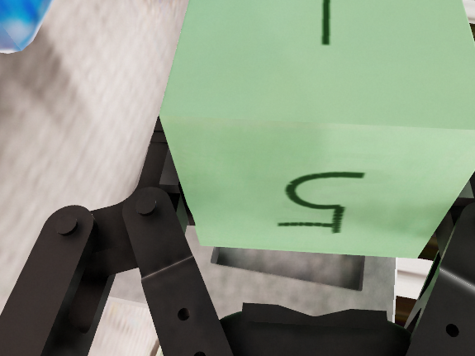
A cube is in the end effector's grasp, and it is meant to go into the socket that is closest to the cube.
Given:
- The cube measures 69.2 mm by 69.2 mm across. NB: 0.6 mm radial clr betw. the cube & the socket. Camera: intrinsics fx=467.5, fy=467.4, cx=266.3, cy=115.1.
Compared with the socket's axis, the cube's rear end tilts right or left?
right
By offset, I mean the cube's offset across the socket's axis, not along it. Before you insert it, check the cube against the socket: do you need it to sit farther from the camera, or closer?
Farther
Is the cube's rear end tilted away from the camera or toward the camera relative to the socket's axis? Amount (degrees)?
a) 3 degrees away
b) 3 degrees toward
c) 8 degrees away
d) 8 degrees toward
c
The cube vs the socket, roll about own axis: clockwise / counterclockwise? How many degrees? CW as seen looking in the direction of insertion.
counterclockwise, 7 degrees
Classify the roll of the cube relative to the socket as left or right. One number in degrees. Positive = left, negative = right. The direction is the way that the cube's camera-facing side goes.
-7
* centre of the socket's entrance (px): (296, 203)
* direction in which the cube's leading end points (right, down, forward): [0.01, 0.61, 0.79]
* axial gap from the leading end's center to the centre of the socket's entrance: 65.8 mm
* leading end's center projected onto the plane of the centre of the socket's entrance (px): (305, 217)
